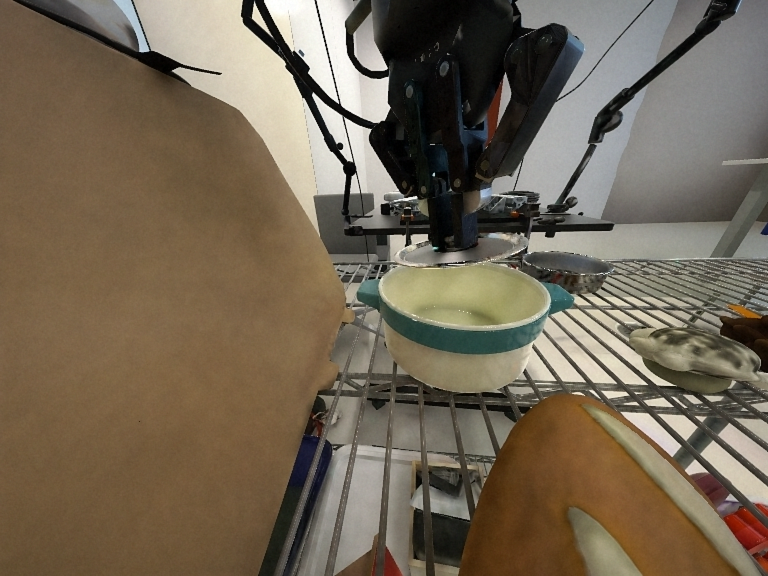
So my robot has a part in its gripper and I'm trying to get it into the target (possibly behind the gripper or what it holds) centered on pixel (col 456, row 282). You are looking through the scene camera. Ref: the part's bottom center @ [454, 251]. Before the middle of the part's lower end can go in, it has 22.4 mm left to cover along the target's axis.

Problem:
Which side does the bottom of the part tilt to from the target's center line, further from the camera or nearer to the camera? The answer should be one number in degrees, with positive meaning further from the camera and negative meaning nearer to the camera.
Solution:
-2
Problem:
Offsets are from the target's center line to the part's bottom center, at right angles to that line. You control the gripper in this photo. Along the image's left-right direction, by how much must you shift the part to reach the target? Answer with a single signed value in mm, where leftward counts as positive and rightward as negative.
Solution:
-3.1 mm
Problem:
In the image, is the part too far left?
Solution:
Yes
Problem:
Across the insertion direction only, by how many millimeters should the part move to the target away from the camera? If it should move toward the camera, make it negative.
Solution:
-9.2 mm
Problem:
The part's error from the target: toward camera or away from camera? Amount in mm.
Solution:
Away from camera, 9.2 mm.
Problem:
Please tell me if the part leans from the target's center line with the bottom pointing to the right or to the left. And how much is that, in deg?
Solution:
Right, 9°
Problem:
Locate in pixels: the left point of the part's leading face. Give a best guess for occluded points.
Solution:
[403, 257]
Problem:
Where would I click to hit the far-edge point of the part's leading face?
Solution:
[456, 240]
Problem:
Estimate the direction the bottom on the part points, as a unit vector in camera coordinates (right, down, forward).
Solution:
[0.19, 0.92, 0.35]
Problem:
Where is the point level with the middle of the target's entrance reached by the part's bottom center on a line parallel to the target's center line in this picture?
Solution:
[452, 277]
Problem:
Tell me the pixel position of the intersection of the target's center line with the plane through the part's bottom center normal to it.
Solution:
[458, 255]
